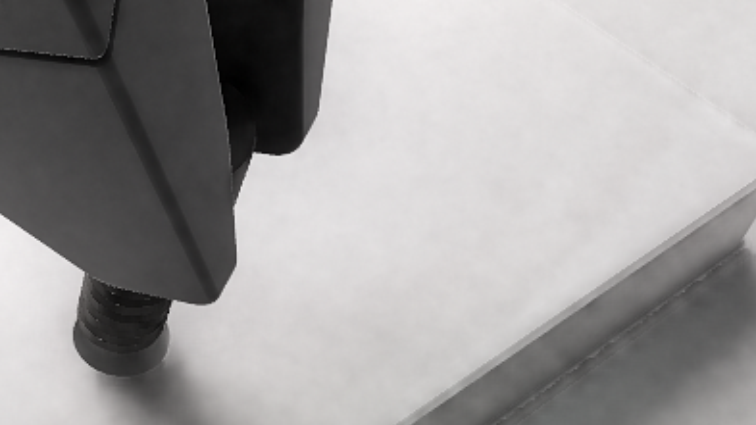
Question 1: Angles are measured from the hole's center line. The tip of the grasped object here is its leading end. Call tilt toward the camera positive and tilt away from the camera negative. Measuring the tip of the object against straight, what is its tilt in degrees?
-5.4°

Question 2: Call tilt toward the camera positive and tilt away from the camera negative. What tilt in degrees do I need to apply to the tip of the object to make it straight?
+5.4°

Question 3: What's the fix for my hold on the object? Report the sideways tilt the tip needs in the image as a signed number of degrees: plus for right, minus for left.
5.6°

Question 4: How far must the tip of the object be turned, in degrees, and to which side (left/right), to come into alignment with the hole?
5.6 degrees, right

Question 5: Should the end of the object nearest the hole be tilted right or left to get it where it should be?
right
